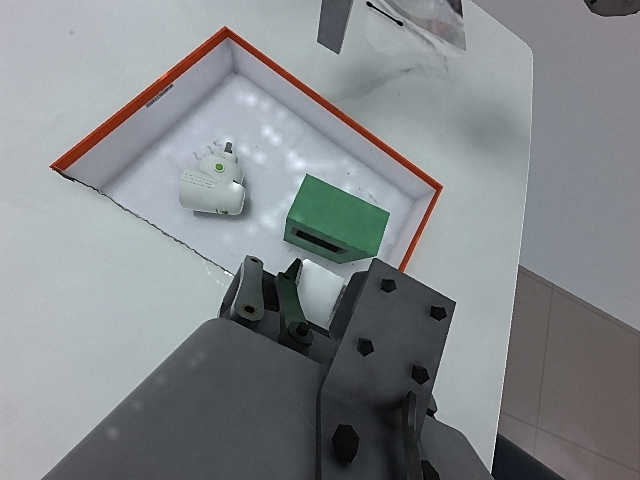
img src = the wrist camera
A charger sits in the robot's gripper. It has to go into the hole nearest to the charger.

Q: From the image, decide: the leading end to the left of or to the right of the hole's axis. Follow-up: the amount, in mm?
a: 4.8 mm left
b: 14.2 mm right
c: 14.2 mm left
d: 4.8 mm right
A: b

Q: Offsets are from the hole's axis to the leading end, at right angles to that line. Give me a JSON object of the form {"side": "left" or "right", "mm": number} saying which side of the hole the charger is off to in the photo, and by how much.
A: {"side": "right", "mm": 14.2}

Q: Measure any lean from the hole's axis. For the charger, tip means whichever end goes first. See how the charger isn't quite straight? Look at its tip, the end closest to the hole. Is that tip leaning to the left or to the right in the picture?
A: Right

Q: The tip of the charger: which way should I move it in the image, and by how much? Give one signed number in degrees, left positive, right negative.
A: 5°

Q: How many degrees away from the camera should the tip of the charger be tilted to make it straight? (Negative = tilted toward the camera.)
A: -3°

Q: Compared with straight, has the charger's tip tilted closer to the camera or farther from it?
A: Farther from the camera.

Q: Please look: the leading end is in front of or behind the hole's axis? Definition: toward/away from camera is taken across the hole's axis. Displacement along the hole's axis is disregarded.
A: behind

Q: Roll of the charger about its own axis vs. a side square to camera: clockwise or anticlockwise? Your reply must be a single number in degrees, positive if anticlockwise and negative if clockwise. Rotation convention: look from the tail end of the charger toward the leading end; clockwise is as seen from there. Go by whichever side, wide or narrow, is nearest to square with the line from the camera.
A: -12
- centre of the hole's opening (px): [318, 242]
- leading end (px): [323, 269]
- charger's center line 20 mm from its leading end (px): [314, 289]
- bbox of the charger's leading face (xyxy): [302, 257, 346, 279]
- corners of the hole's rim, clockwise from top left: [297, 229], [342, 249], [335, 252], [295, 235]
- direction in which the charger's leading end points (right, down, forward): [0.44, -0.85, 0.29]
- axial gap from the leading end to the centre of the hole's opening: 19.8 mm
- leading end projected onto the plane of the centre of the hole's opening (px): [331, 250]
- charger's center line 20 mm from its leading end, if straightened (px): [316, 290]
